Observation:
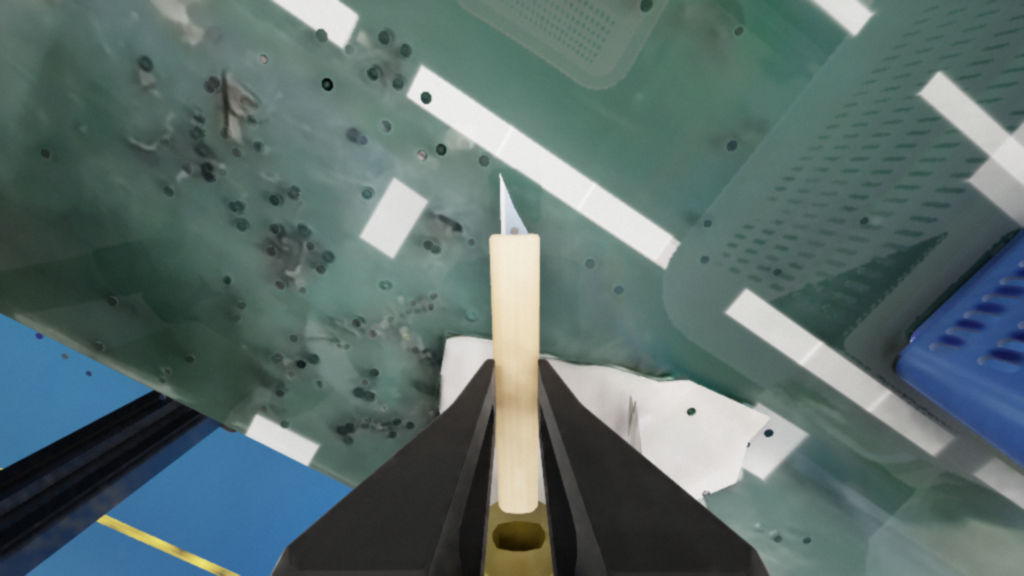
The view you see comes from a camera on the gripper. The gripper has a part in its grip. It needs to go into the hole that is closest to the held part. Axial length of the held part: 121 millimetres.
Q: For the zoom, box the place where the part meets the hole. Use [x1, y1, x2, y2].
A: [450, 366, 660, 576]
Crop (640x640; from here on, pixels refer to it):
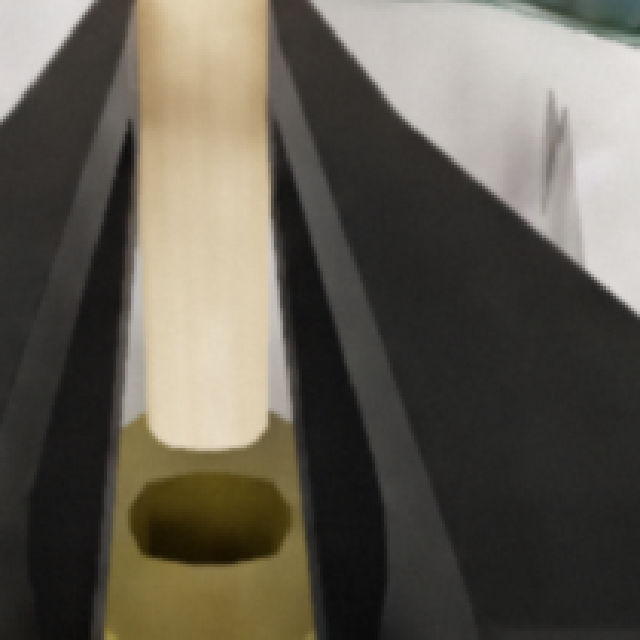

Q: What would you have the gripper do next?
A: It's lined up and straight, so push it straight in.
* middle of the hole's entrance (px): [209, 516]
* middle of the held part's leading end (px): [208, 431]
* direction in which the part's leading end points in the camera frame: [0.02, 0.97, 0.25]
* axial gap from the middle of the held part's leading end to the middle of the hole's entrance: 11.8 mm
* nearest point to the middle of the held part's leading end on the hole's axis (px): [208, 442]
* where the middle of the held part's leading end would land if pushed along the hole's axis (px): [209, 505]
